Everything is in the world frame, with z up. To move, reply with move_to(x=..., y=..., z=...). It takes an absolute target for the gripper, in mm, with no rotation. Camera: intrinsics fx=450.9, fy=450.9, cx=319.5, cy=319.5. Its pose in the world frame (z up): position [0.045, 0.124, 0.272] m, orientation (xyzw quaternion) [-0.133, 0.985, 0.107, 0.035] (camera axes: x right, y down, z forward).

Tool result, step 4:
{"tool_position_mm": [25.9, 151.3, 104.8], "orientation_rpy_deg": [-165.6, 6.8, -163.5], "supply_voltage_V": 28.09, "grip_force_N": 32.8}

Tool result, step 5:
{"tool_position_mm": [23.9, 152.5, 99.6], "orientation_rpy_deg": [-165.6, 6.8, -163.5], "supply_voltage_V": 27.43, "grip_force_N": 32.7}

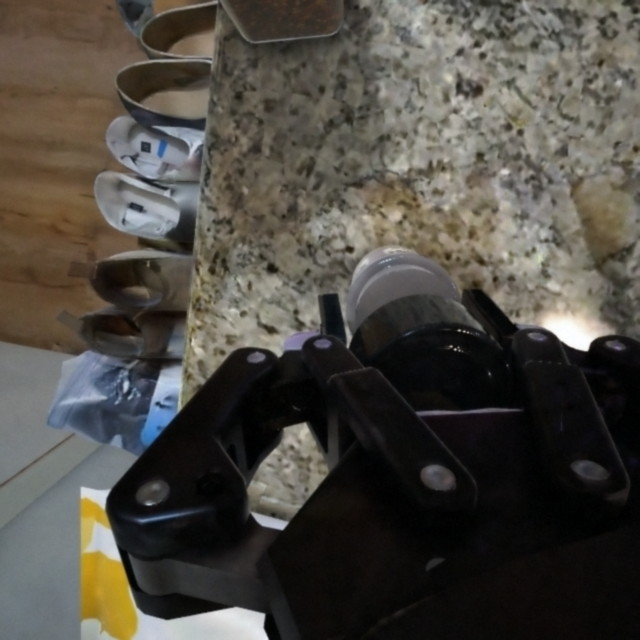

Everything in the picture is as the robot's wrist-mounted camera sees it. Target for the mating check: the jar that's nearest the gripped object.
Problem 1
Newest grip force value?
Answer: 32.7 N

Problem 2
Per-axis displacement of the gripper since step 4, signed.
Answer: [-2.0, 1.2, -5.2]

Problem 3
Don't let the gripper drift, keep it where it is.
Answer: move_to(x=23.9, y=152.5, z=99.6)
